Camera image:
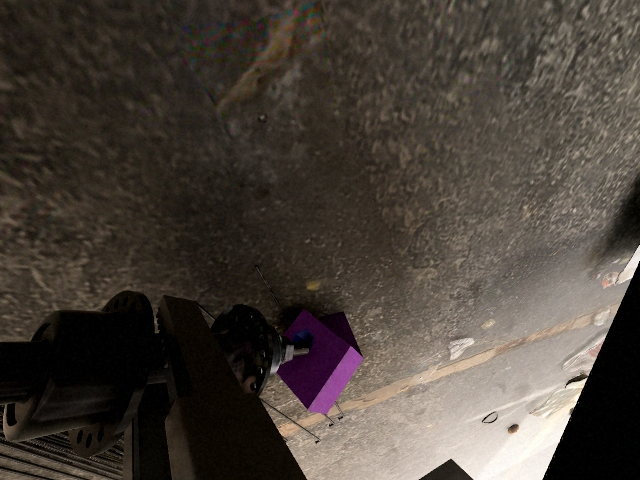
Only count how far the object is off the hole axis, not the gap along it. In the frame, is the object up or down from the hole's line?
It's down from the line in the frame.
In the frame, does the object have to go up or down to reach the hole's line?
It has to go up in the frame.
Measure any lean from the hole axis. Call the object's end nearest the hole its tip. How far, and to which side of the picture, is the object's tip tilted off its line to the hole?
11° to the right
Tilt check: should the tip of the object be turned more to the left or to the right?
left
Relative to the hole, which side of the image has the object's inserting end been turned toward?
Right
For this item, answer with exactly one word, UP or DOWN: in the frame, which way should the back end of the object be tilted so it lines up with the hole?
UP
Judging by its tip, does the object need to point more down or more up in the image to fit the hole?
down
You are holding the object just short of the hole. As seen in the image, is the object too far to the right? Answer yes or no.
Yes
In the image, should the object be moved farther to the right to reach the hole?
No
